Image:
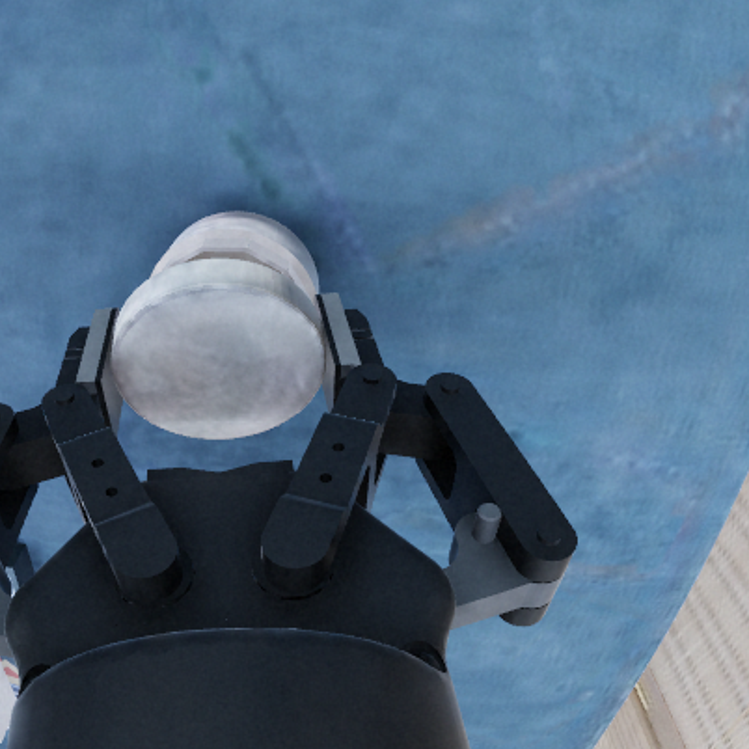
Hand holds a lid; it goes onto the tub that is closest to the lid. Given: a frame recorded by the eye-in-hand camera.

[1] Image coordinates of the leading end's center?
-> (218, 340)

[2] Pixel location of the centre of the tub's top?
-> (226, 327)

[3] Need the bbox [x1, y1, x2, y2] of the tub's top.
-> [143, 246, 310, 401]

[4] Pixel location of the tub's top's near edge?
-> (252, 249)

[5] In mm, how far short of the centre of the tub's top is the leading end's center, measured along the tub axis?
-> 15 mm

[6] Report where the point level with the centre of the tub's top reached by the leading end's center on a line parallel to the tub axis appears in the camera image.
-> (225, 320)

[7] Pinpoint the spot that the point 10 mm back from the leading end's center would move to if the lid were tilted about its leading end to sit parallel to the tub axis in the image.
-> (213, 356)

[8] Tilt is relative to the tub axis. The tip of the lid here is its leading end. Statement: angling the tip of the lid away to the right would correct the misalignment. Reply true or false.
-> true

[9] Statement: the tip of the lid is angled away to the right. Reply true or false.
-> false

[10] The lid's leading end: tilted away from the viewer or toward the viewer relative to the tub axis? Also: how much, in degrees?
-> 15.2° toward

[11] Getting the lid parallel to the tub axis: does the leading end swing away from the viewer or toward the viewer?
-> away

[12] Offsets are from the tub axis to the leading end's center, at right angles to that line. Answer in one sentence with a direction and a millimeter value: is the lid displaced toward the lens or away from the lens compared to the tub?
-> It is displaced 2 mm toward the lens.
